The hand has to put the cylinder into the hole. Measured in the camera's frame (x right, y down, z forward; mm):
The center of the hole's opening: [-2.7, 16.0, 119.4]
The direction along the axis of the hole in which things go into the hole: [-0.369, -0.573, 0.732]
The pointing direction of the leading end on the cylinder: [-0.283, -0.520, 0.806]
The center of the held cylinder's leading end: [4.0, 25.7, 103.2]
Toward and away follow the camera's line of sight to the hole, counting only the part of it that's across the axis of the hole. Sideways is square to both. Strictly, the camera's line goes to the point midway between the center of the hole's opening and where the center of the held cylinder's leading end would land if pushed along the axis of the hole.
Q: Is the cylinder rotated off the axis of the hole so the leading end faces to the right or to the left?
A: Right

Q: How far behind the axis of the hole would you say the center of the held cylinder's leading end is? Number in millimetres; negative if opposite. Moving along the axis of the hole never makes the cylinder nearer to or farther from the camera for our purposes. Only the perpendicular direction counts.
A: -2

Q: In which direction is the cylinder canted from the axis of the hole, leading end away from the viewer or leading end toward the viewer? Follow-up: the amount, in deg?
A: Away, 6°
